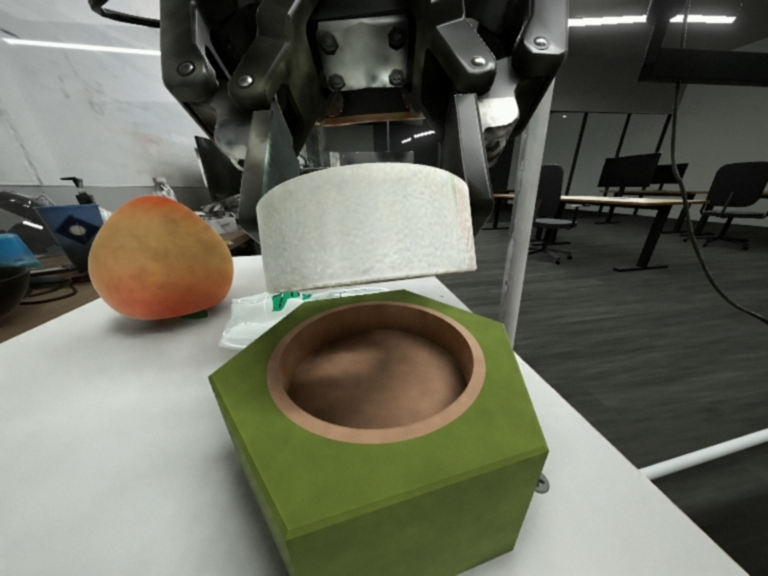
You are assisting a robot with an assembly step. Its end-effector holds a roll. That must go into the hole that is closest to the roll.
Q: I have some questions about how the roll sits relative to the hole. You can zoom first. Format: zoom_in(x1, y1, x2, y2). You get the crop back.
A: zoom_in(150, 70, 580, 500)
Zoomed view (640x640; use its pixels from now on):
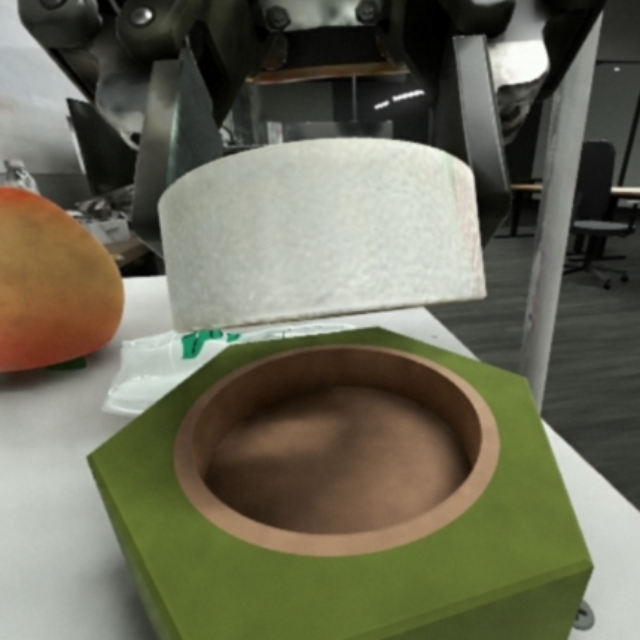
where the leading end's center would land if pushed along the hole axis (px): (336, 408)
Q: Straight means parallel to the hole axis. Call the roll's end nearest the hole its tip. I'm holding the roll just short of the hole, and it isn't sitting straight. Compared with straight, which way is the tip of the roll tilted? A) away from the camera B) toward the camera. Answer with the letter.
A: B
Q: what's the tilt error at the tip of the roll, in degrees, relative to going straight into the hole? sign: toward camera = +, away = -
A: +21.9°
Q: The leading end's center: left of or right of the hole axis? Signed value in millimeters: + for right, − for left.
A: 0
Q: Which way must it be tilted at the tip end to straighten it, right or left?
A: left
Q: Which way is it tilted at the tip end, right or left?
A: right
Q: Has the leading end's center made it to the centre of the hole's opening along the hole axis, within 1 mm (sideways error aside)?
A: no
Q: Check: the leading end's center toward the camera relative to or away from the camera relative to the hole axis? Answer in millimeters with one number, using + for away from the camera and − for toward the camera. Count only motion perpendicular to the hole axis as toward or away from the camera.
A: 0
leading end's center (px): (332, 316)
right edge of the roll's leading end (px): (474, 300)
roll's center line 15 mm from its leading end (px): (323, 236)
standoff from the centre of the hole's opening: 21 mm
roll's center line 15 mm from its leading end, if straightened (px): (329, 235)
